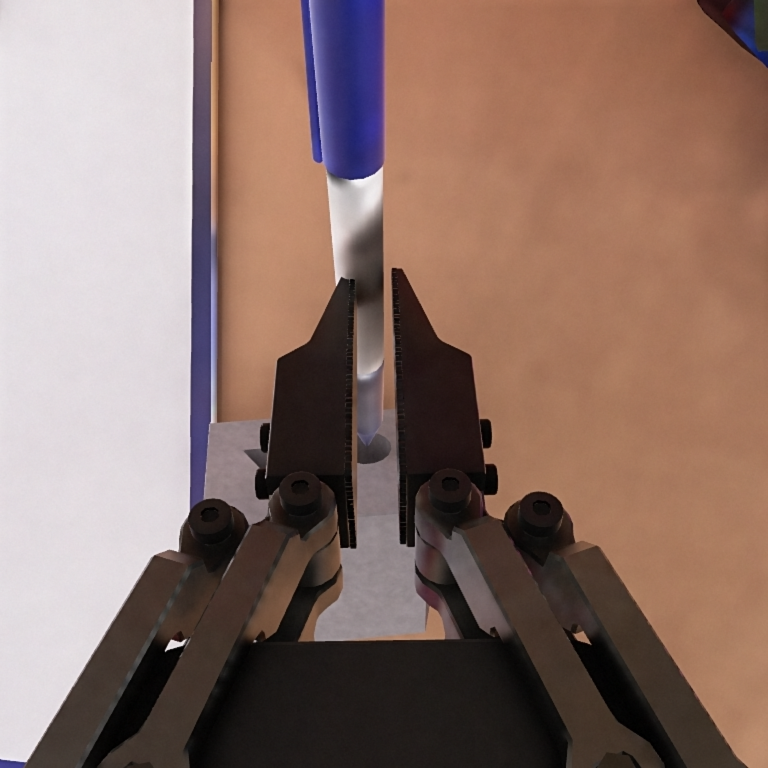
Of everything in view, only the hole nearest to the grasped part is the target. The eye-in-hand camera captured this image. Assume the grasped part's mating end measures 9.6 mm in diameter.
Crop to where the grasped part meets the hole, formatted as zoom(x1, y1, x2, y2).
zoom(300, 300, 510, 510)
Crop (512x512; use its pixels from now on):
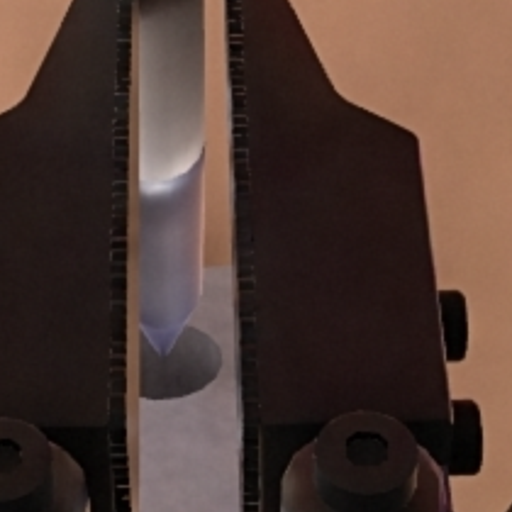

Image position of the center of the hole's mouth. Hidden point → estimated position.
(161, 360)

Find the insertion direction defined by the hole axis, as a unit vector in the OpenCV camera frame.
[0.01, 0.82, 0.57]

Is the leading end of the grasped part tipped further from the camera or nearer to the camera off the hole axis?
Further

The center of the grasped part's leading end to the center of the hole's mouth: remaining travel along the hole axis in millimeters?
1.5 mm

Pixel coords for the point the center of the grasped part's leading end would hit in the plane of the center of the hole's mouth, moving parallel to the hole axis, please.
(163, 360)

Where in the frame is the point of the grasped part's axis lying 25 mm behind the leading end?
(158, 247)

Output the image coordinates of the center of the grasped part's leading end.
(163, 350)

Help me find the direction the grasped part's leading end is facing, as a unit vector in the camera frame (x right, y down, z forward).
[0.00, 0.49, 0.87]

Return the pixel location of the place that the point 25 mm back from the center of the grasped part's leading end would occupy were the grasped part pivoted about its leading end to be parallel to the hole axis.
(157, 171)
